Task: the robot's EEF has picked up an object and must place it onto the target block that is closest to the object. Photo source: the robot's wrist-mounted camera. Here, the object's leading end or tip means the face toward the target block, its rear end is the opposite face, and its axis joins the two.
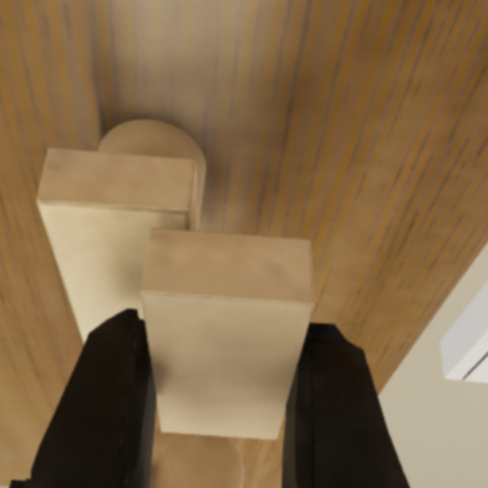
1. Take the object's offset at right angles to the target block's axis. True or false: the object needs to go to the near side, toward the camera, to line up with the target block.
False
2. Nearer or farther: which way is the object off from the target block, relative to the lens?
Nearer
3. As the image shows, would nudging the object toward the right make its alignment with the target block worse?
Yes
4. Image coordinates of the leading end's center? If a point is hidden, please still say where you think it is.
[225, 324]
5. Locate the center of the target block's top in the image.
[129, 297]
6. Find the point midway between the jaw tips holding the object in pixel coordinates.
[224, 339]
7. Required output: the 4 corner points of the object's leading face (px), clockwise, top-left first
[149, 227], [313, 236], [276, 390], [166, 383]
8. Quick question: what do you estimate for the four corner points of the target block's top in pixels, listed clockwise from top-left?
[29, 199], [192, 209], [197, 364], [86, 356]
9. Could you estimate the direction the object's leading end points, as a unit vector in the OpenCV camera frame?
[0.08, -0.86, 0.50]
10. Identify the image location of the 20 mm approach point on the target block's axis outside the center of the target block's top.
[115, 373]
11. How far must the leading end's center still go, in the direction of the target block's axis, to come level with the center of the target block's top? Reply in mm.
7 mm
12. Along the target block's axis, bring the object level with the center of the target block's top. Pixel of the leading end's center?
[227, 300]
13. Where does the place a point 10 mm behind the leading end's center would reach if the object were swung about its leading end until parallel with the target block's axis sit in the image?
[221, 363]
